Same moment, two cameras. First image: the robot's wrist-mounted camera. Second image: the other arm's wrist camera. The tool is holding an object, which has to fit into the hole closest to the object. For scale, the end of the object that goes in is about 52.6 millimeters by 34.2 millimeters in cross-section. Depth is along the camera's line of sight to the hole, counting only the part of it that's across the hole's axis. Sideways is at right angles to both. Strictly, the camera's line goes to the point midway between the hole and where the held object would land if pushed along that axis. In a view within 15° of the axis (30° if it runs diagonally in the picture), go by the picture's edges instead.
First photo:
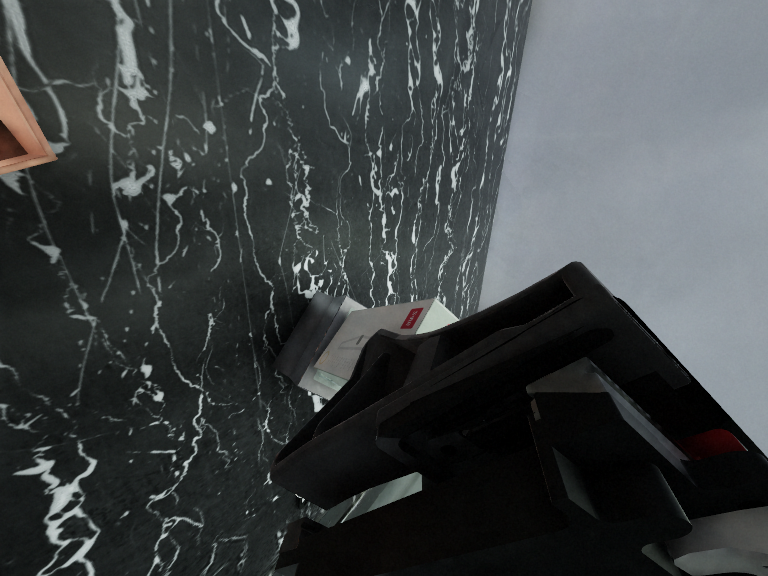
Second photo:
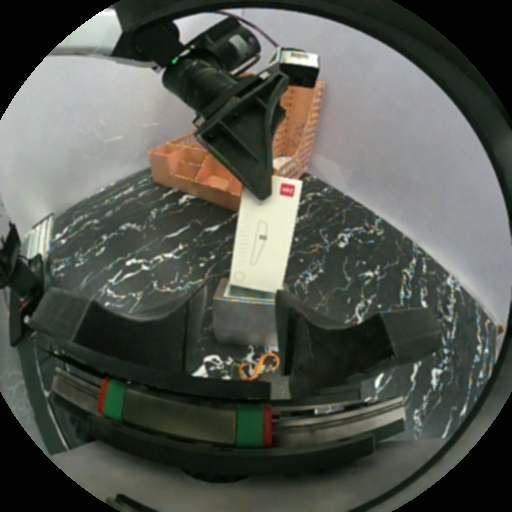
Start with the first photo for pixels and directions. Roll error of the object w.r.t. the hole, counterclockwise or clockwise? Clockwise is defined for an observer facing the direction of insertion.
Clockwise

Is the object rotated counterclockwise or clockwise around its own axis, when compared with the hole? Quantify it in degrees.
Clockwise, 7.5°

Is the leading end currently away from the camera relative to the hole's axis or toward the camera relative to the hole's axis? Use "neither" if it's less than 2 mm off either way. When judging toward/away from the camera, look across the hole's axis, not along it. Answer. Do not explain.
Toward

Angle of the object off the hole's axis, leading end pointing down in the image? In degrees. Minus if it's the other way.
2.9

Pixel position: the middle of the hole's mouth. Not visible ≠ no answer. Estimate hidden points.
(354, 353)

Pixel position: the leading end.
(349, 350)

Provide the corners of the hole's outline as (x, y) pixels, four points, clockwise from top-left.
(351, 312), (387, 333), (357, 395), (318, 376)

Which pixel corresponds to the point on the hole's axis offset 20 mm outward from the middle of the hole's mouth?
(363, 356)

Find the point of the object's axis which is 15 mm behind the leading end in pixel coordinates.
(357, 351)

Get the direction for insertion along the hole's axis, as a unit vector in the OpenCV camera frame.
[-0.43, 0.08, 0.90]

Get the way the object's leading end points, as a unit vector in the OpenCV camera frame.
[-0.47, 0.12, 0.88]

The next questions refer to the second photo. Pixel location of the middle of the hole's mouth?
(255, 290)

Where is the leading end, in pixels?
(256, 283)

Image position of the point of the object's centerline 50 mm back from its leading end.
(264, 237)

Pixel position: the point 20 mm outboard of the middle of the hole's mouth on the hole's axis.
(257, 273)

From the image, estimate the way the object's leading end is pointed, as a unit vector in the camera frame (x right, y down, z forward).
[-0.16, 0.95, 0.25]

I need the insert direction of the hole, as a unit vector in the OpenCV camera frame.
[-0.10, 0.97, 0.24]

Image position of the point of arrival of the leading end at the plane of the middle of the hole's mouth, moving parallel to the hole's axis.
(255, 288)

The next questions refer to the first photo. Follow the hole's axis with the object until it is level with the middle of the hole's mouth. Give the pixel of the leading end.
(347, 349)

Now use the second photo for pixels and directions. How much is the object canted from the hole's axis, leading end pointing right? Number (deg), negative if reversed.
-3.2

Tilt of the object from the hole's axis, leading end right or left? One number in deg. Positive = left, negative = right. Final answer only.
3.2
